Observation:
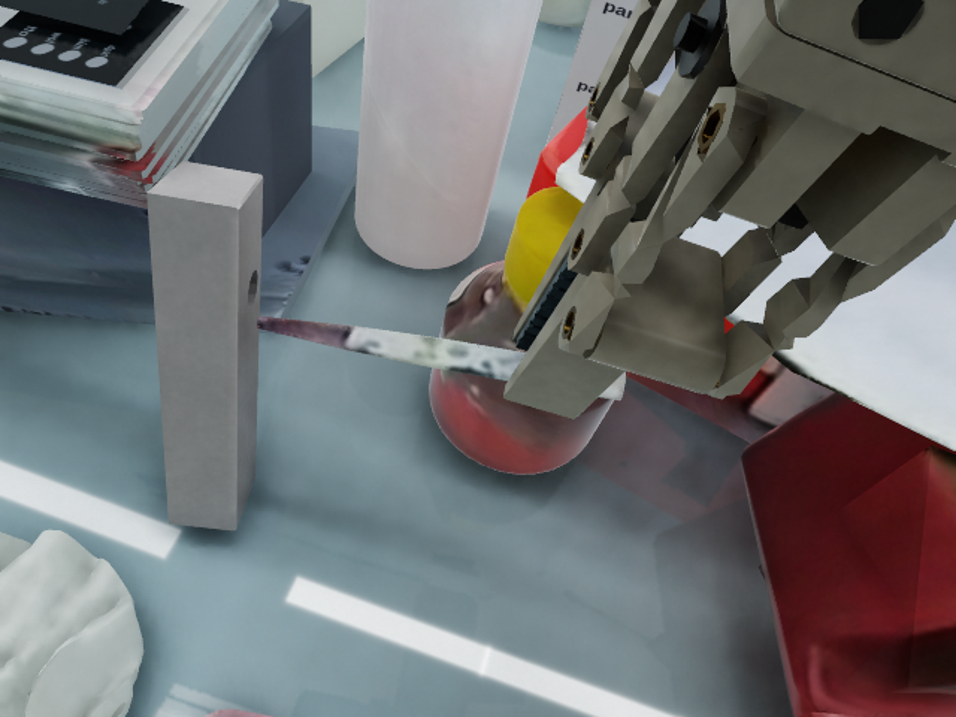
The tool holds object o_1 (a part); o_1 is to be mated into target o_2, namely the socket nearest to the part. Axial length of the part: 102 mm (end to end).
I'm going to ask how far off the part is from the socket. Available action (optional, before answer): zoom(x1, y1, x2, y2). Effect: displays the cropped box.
zoom(190, 240, 360, 410)
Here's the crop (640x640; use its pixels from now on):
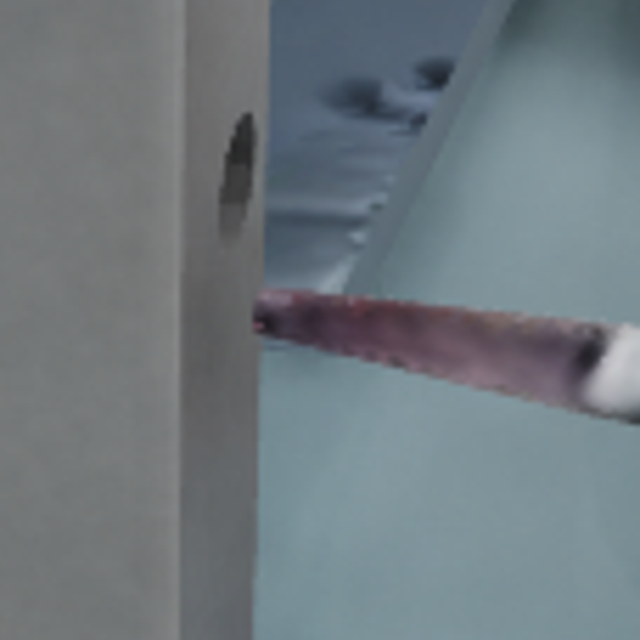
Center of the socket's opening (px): x=237, y=184
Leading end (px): x=262, y=310
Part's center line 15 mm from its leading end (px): x=459, y=344
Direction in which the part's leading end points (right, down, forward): [-0.98, -0.17, 0.04]
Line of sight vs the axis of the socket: 78°
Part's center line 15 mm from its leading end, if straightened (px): x=467, y=340
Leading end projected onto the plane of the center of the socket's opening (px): x=213, y=303

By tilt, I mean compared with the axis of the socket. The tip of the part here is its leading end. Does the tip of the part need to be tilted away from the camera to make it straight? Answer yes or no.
no

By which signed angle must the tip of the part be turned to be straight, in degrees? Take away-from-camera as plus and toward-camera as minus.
-10°

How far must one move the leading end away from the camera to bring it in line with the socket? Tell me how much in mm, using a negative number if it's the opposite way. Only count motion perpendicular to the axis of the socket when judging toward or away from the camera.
3
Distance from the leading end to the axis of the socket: 9 mm
